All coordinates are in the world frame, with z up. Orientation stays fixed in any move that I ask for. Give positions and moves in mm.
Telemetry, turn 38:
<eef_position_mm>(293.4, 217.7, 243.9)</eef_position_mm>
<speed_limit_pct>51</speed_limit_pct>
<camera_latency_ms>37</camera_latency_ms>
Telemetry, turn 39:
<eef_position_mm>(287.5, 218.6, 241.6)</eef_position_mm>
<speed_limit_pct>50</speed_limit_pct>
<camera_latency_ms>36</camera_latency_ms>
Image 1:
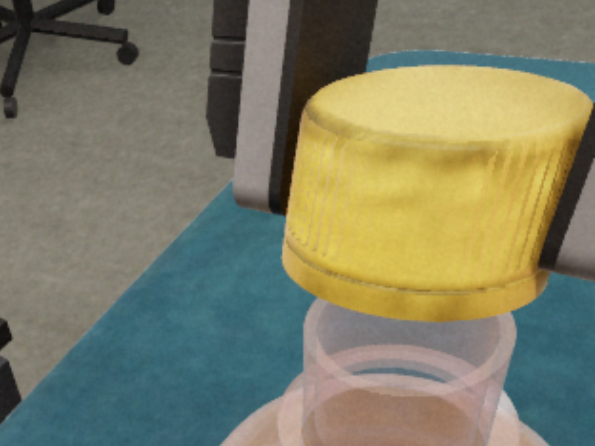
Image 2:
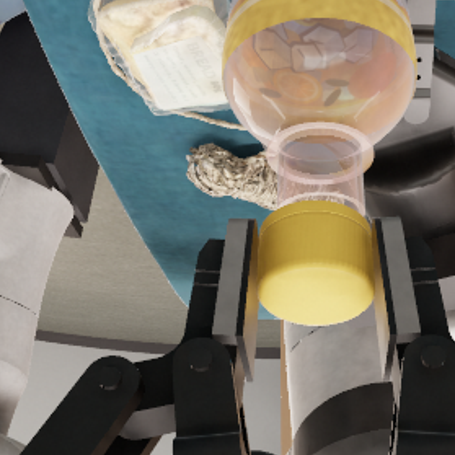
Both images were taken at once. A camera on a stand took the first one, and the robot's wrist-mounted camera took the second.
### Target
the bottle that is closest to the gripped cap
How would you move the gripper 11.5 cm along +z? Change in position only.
(0.0, 0.0, 115.0)

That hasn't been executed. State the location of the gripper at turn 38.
(293.4, 217.7, 243.9)

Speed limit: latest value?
50%
